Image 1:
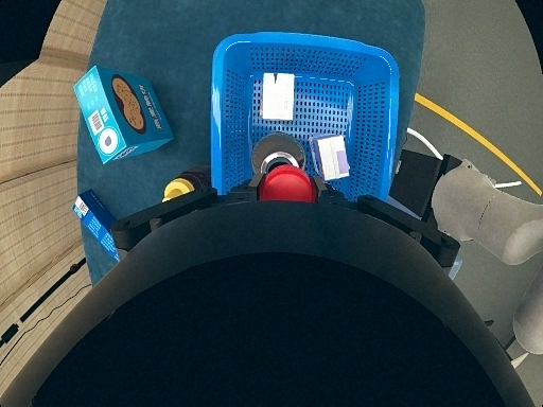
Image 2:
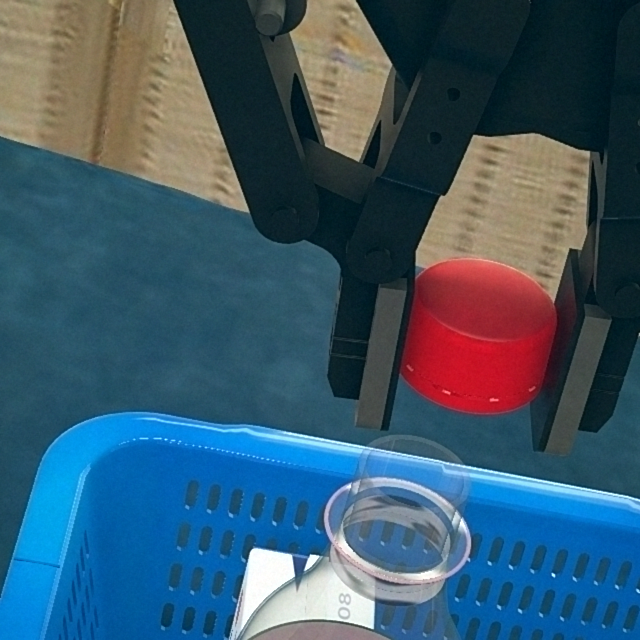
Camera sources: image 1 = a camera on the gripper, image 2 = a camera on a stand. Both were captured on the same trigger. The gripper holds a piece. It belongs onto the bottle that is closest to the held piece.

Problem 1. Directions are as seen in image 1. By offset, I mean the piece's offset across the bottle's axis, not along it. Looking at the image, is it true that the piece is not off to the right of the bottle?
No

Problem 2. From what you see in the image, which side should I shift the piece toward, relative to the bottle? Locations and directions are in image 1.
The left

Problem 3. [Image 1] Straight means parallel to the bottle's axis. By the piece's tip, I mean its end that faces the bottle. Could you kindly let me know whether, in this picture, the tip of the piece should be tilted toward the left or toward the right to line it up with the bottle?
The tip should be tilted toward the left.

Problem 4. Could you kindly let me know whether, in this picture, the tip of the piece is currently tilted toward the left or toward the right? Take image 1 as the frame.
The tip is tilted toward the right.

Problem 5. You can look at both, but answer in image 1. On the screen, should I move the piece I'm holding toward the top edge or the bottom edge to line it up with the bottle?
top

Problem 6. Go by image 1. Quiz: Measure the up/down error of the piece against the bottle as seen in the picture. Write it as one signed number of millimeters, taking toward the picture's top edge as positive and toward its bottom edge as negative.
-1.6 mm
